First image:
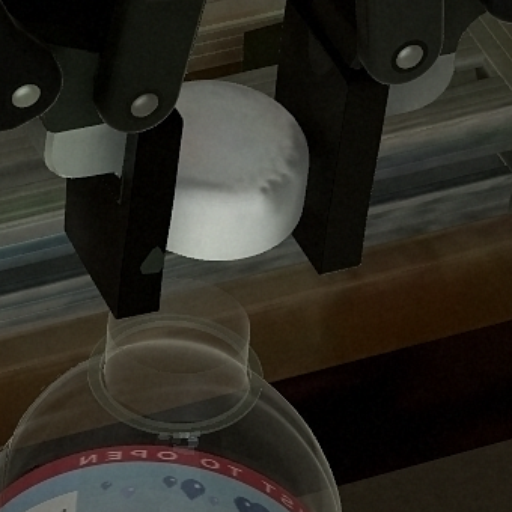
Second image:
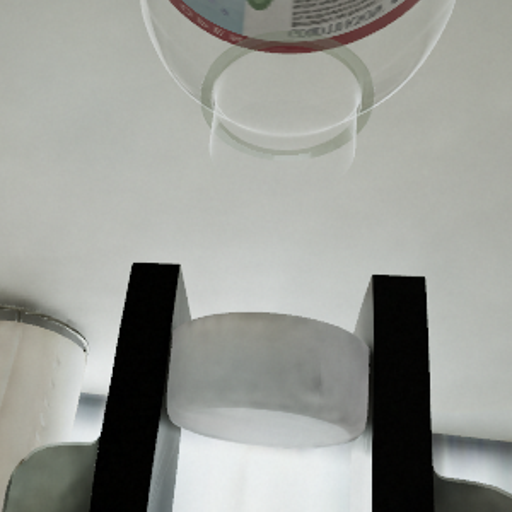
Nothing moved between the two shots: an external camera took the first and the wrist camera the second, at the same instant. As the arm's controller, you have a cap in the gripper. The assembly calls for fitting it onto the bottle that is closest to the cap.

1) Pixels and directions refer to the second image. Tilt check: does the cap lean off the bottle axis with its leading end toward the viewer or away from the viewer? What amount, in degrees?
toward, 5°
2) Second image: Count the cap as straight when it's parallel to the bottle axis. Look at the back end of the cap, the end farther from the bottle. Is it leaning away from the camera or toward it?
Away
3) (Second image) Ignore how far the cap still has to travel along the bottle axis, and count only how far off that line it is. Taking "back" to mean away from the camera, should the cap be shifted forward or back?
forward
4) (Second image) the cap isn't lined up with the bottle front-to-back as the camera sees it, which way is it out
back, away from the camera
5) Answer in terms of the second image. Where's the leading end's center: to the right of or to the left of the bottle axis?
right
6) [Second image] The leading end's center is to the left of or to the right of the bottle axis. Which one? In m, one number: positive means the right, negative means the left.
0.0006
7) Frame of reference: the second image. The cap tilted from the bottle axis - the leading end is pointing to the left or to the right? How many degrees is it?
left, 1°
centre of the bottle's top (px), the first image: (178, 324)
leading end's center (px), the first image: (208, 194)
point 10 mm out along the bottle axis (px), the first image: (182, 277)
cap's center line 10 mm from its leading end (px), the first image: (216, 146)
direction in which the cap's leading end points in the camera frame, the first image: [-0.09, 0.69, 0.72]
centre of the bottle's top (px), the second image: (280, 152)
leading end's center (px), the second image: (267, 348)
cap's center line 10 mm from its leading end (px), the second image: (262, 417)
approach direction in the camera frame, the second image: [0.15, -0.88, 0.44]
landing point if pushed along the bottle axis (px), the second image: (282, 176)
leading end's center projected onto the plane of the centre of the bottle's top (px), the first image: (196, 347)
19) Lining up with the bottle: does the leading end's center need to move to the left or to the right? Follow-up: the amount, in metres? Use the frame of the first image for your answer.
left, 0.0030 m
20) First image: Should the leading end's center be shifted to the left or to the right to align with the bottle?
left
